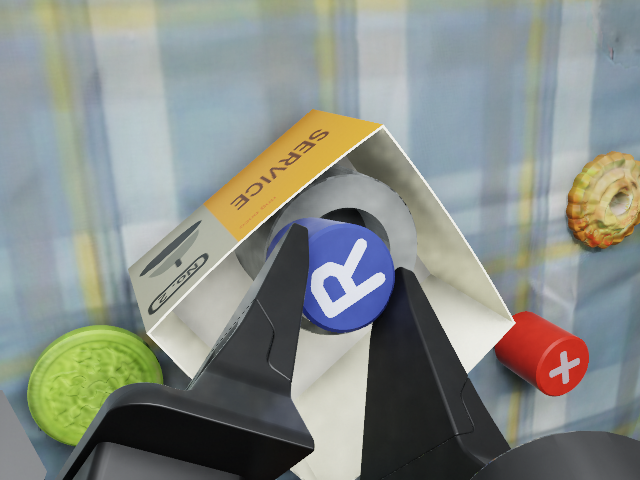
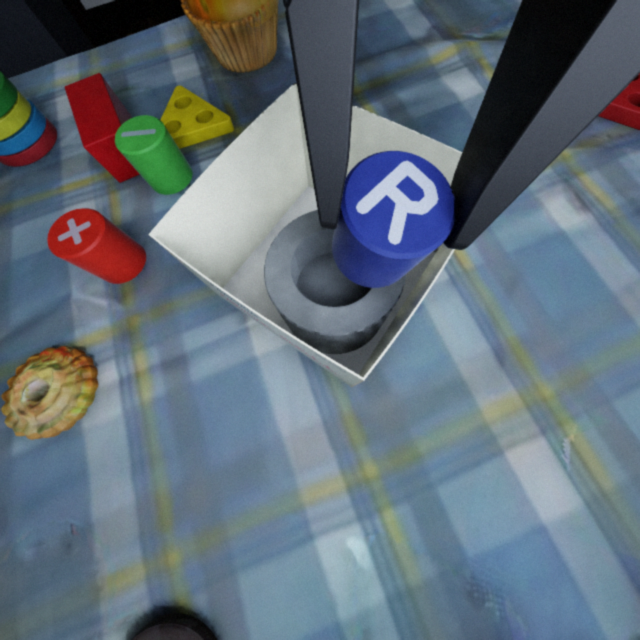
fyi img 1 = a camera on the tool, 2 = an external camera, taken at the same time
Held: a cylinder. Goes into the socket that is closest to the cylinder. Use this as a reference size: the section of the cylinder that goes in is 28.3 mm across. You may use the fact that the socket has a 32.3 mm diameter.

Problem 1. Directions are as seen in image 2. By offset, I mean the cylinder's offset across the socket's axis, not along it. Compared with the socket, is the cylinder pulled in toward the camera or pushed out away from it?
Pushed out

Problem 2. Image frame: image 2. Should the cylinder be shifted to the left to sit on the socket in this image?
Yes

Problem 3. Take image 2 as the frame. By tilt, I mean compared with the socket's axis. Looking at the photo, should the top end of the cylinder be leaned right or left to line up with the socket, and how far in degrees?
Left, 6.6°

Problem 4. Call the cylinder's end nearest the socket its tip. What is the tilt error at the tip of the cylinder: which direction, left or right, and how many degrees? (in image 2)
Left, 6.6°

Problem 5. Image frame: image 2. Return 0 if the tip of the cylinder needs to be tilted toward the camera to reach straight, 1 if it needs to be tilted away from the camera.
0

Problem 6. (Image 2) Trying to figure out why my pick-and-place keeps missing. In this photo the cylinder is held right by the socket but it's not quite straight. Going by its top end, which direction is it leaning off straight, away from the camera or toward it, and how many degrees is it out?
Toward the camera, 8.0°

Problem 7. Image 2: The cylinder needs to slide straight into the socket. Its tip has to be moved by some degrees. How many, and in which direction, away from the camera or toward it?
8.0 degrees, toward the camera.
